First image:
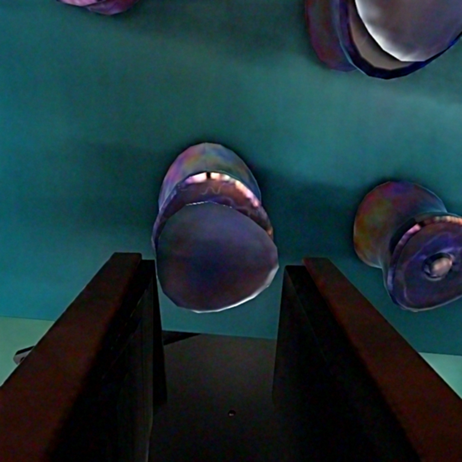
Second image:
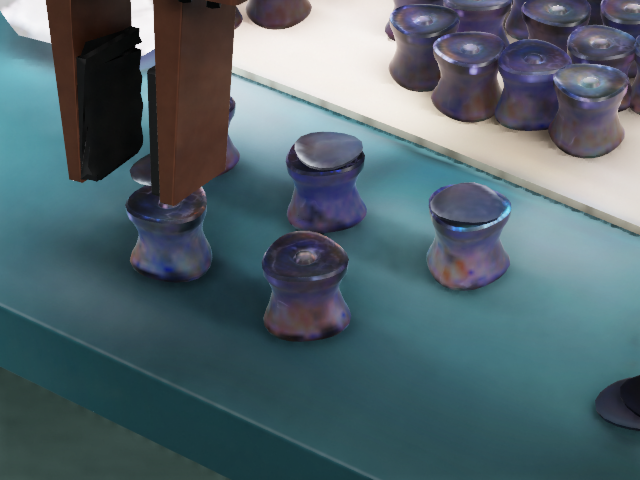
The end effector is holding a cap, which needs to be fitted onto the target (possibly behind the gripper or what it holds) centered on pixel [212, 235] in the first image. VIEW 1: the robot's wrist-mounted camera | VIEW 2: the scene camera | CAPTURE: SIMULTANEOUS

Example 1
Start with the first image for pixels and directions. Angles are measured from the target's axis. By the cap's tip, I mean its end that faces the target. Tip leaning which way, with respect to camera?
Away from the camera.
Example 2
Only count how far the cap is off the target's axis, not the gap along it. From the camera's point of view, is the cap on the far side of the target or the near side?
The near side
